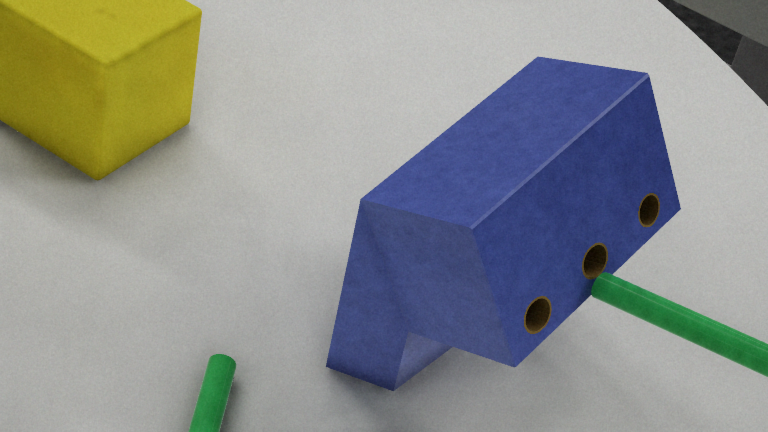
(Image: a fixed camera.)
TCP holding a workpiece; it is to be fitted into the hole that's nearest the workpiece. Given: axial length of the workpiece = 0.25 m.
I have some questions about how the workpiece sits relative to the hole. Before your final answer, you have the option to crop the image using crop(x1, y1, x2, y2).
crop(540, 250, 660, 370)
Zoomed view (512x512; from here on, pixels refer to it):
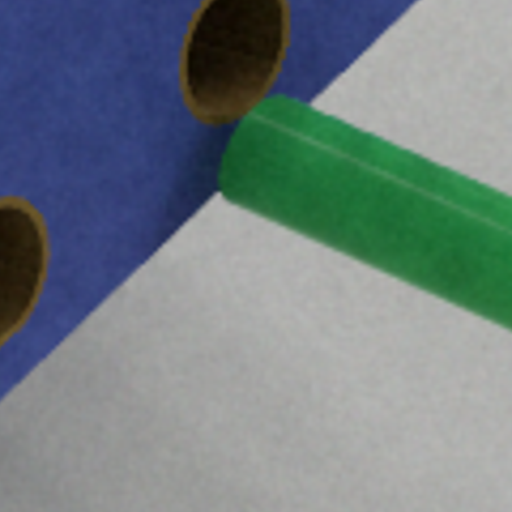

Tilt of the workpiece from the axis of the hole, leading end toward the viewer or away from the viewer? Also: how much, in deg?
6° toward

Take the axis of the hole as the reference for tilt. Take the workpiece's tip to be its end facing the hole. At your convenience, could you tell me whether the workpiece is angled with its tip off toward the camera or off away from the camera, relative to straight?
Toward

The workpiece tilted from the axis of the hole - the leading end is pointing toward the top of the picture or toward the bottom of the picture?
up

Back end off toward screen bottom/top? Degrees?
Toward screen bottom, 8°

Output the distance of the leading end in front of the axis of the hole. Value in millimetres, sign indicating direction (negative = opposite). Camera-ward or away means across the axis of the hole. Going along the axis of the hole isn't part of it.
-2.2

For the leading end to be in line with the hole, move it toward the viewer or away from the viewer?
toward
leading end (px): (258, 150)
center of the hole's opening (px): (235, 47)
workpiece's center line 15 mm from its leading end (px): (438, 233)
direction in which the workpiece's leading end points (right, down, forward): [-0.71, -0.34, 0.61]
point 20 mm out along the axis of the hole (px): (473, 109)
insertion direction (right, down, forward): [-0.69, -0.18, 0.70]
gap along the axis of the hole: 2.5 mm
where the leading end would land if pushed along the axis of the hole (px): (229, 142)
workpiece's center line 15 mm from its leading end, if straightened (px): (436, 198)
